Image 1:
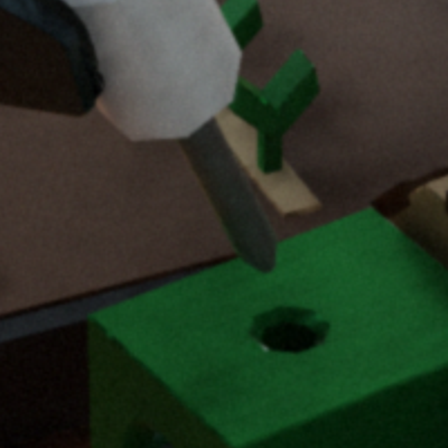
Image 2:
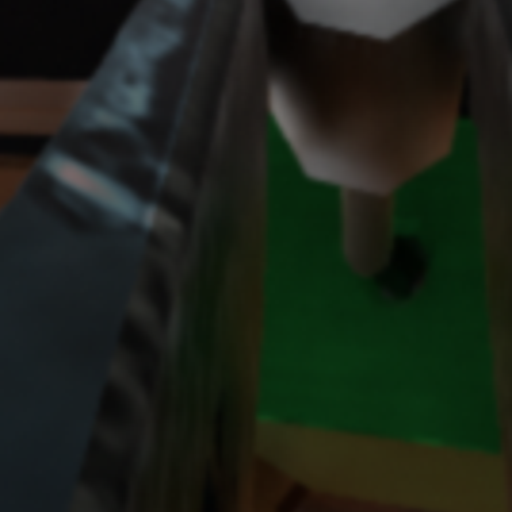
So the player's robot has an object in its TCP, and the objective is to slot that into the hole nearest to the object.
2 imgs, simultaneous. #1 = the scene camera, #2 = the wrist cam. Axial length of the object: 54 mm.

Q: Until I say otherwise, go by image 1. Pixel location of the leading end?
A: (268, 267)
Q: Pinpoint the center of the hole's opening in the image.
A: (289, 329)
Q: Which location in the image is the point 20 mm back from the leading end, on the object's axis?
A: (208, 154)
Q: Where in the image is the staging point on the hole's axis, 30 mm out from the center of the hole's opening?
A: (289, 86)
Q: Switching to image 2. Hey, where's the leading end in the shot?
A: (368, 267)
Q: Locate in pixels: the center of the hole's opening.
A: (395, 262)
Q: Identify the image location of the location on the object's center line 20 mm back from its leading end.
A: (368, 167)
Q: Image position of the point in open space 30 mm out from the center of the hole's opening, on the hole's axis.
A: (249, 125)
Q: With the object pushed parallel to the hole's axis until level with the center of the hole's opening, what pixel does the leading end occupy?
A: (397, 294)
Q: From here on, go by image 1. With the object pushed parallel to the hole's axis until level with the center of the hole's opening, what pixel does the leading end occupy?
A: (268, 319)
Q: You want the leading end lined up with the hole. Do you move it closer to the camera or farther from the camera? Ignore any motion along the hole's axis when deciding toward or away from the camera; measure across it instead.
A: Closer
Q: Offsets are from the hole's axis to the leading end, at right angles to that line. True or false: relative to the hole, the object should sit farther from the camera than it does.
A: False
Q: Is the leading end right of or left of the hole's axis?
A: Left
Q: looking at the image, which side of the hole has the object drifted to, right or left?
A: left
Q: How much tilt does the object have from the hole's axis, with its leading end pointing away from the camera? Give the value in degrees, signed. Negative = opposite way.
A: 19
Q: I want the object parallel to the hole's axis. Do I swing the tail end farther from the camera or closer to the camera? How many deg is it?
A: 19° farther
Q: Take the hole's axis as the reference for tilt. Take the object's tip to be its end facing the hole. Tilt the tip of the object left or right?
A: Left
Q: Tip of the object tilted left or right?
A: Right
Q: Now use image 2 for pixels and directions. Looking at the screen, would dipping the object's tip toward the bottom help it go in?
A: No
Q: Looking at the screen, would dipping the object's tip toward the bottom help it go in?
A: No
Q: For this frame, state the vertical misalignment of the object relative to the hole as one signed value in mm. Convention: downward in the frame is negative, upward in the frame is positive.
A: -2.0 mm
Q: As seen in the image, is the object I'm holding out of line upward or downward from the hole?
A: downward
